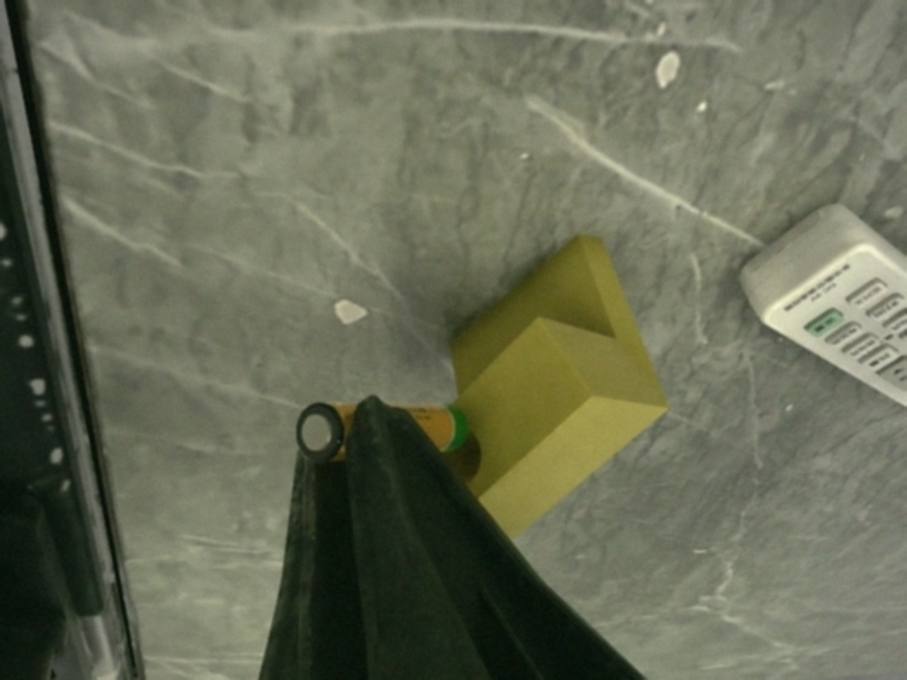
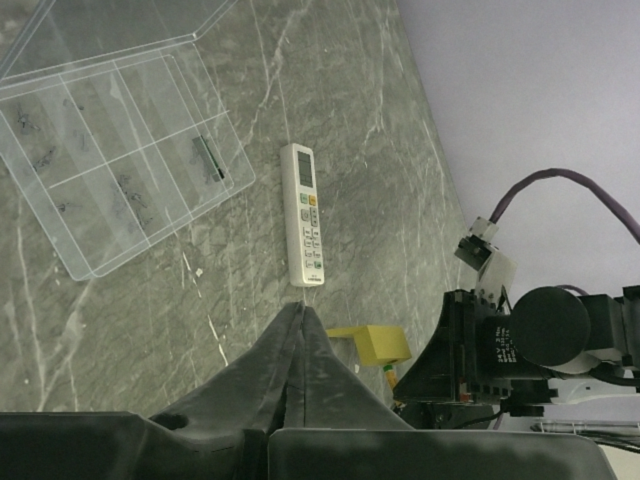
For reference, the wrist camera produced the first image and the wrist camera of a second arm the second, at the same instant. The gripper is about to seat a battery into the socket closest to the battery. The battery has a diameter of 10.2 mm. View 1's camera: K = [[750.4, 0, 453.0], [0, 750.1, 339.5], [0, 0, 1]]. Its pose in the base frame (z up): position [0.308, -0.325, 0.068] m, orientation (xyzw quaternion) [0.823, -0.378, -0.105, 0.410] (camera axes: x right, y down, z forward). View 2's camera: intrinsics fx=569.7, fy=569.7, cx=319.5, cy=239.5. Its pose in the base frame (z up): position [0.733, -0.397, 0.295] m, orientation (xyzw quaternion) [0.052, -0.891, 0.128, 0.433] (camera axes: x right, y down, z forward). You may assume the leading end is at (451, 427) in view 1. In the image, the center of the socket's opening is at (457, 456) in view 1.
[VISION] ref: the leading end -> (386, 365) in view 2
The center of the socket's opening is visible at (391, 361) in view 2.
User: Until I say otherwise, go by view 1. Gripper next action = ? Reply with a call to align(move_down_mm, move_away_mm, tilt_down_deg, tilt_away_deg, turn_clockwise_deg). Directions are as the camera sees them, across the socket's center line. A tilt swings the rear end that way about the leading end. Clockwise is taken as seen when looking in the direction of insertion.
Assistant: align(6.3, -0.1, -4, 9, 0)
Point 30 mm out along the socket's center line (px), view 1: (357, 453)
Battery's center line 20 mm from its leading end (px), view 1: (398, 429)
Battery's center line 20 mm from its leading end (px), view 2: (393, 383)
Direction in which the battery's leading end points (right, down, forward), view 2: [-0.28, -0.77, 0.57]
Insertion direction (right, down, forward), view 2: [-0.25, -0.86, 0.44]
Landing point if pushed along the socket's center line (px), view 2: (386, 363)
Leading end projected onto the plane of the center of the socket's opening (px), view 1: (458, 427)
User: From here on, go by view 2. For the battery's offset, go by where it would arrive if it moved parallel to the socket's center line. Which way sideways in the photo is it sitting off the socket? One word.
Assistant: left
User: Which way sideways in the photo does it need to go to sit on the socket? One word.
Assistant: right
